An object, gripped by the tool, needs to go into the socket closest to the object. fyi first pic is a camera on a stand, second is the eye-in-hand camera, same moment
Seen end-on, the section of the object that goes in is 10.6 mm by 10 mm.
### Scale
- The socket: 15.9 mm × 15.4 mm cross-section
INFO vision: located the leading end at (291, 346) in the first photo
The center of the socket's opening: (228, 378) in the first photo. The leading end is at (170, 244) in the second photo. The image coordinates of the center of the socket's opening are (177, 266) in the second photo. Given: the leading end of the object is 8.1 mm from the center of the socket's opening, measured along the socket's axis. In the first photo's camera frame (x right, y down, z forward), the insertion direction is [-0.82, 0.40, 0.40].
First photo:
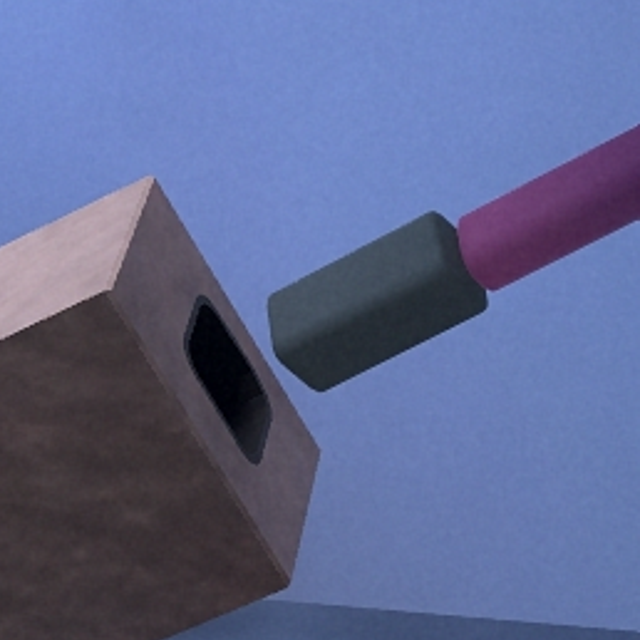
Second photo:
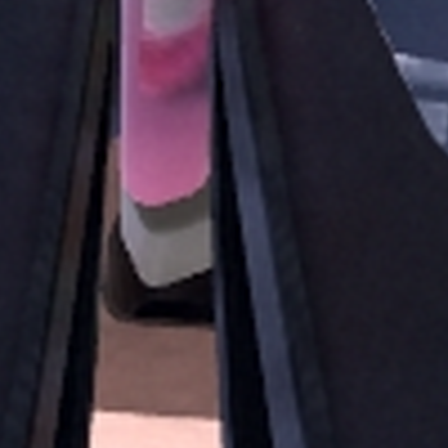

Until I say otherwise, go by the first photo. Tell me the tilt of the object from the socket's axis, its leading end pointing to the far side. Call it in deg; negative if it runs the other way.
5
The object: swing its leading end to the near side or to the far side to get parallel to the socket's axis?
Near side
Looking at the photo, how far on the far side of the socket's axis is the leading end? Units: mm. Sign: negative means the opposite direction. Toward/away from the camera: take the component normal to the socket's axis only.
0.5
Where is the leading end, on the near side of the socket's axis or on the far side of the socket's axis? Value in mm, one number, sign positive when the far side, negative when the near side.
0.5
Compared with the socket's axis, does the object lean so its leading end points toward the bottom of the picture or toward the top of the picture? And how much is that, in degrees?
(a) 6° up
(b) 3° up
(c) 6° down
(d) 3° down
d
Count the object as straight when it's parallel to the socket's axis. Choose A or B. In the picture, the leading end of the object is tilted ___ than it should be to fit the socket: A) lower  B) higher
A
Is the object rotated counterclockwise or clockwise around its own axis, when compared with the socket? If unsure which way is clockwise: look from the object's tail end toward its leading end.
Counterclockwise
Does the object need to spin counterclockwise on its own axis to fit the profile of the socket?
No
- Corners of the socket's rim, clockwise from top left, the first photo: (204, 293), (270, 401), (253, 465), (185, 353)
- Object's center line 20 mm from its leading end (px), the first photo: (442, 267)
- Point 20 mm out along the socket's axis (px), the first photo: (385, 307)
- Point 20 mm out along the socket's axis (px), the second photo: (172, 206)
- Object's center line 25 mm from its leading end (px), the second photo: (176, 177)
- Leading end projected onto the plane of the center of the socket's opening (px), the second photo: (172, 267)
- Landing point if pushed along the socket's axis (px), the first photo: (228, 374)
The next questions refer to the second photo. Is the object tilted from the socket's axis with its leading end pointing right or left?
Left
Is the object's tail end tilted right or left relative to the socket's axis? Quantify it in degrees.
3° right
